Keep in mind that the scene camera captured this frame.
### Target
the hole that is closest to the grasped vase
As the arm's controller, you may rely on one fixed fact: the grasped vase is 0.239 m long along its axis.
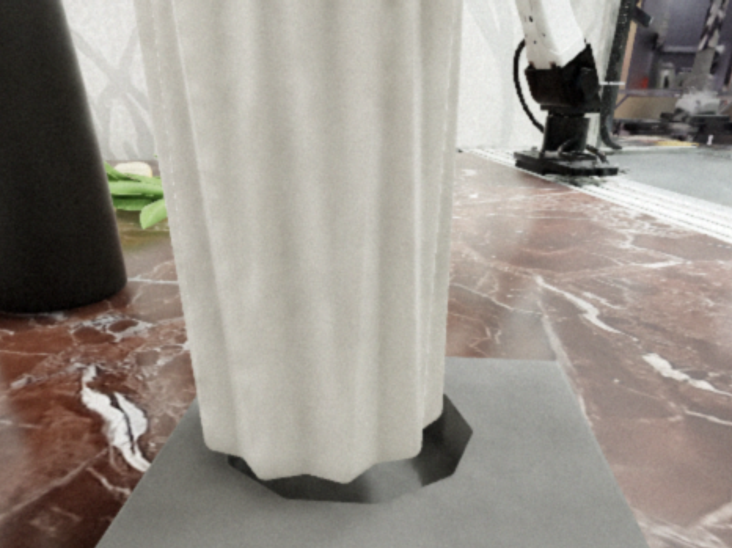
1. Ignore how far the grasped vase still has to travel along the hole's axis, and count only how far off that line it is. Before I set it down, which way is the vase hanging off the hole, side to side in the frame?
Left
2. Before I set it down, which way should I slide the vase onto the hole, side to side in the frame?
Right
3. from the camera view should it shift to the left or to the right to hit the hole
to the right
